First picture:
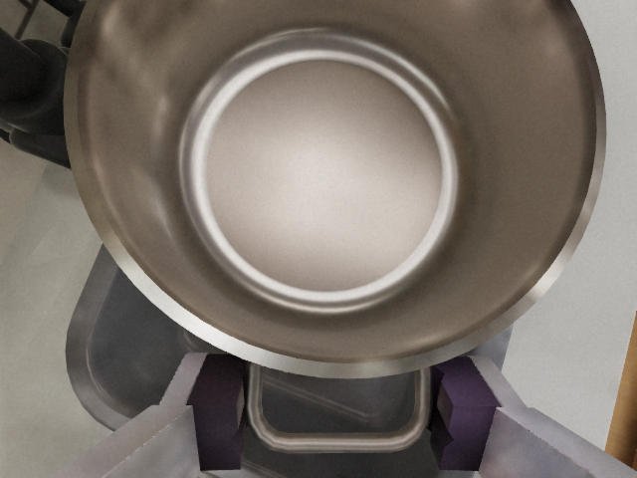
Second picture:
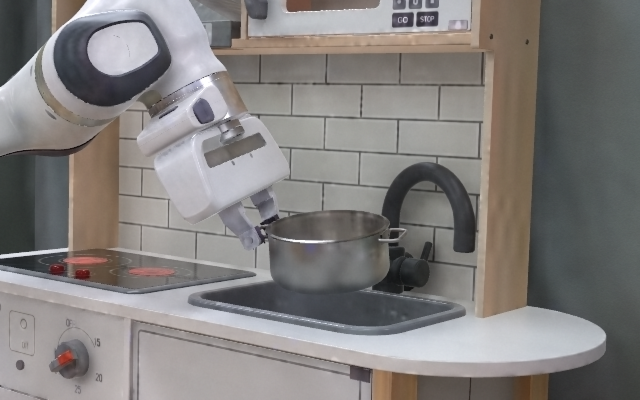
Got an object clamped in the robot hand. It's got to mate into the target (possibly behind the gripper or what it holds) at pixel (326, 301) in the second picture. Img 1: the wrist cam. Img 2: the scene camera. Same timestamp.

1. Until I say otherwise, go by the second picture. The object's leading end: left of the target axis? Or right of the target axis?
Right
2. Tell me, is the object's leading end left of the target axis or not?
No
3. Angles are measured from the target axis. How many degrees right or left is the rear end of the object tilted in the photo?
5° left.
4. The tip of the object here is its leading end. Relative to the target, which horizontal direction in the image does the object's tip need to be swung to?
Left
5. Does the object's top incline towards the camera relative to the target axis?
Yes
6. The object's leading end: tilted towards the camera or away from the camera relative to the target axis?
Away
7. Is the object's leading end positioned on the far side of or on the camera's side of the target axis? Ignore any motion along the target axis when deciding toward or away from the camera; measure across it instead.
Camera's side
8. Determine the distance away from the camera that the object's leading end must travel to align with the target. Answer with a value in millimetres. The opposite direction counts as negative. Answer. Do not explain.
6.6
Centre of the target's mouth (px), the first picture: (318, 202)
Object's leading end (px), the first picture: (326, 172)
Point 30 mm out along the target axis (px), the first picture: (310, 180)
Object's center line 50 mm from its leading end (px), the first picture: (347, 106)
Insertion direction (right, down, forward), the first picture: [0.10, 0.16, 0.98]
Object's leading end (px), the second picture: (330, 279)
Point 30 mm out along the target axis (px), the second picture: (327, 271)
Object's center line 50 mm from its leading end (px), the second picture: (327, 230)
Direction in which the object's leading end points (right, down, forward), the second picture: [0.06, 0.97, 0.23]
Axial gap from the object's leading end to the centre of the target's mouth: 22.9 mm
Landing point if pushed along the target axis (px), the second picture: (329, 302)
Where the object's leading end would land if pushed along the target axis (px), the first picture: (330, 190)
